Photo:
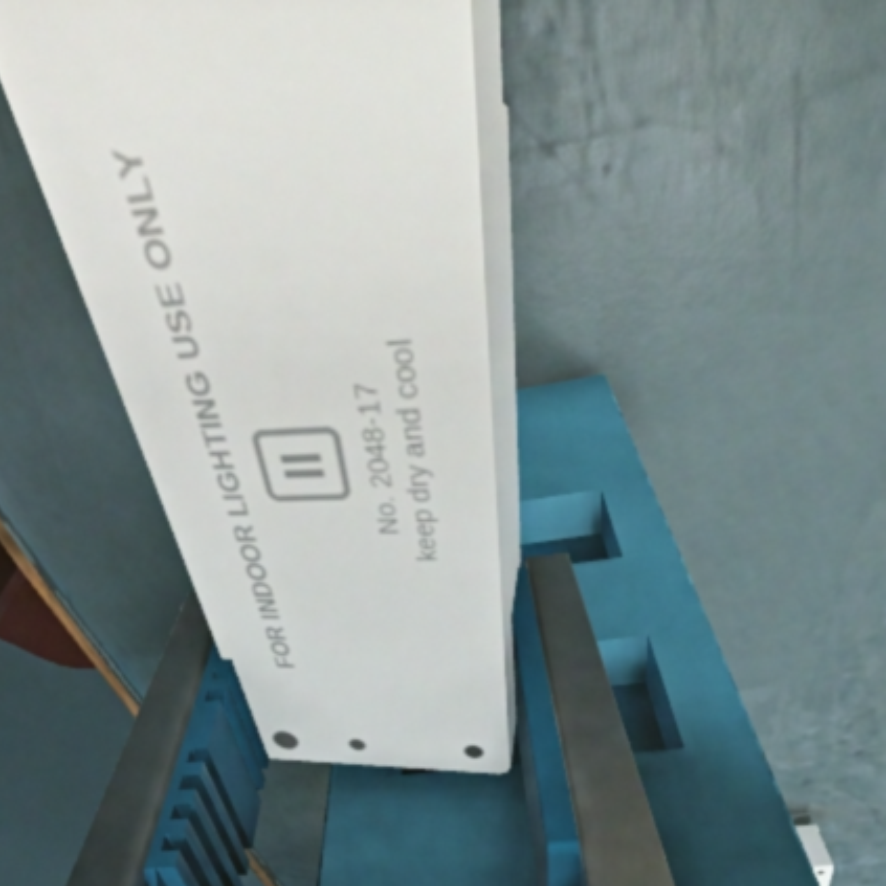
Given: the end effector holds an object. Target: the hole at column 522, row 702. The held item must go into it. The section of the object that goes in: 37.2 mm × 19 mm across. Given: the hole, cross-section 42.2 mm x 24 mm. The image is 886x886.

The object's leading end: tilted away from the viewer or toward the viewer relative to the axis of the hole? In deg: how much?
toward, 1°
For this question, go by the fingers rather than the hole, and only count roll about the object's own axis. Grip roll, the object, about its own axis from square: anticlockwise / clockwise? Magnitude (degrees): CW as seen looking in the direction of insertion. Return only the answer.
clockwise, 10°
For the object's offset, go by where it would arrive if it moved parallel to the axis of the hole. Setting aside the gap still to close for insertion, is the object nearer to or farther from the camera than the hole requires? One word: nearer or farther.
nearer
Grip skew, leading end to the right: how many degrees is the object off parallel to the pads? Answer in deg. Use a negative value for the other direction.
0
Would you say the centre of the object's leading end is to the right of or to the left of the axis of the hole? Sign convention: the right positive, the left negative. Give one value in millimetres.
-20
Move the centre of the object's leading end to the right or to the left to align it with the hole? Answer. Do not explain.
right
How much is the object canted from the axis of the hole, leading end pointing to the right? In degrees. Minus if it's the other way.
-3
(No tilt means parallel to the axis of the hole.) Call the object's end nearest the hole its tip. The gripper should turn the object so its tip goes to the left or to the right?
So the tip goes to the right.
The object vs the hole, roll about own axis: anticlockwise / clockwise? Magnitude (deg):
clockwise, 9°
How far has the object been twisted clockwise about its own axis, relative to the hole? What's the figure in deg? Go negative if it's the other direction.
9
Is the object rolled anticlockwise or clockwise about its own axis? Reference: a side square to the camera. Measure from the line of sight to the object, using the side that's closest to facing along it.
clockwise
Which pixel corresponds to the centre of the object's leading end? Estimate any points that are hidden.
(392, 718)
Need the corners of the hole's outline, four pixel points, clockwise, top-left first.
(391, 665), (648, 635), (684, 748), (386, 776)
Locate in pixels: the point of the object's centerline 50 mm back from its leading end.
(329, 399)
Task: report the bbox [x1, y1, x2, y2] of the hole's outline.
[386, 635, 684, 776]
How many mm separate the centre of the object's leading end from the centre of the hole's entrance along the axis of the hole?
4 mm
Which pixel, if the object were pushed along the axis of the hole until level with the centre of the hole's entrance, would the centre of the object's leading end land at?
(397, 735)
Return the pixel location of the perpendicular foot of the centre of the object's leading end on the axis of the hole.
(521, 685)
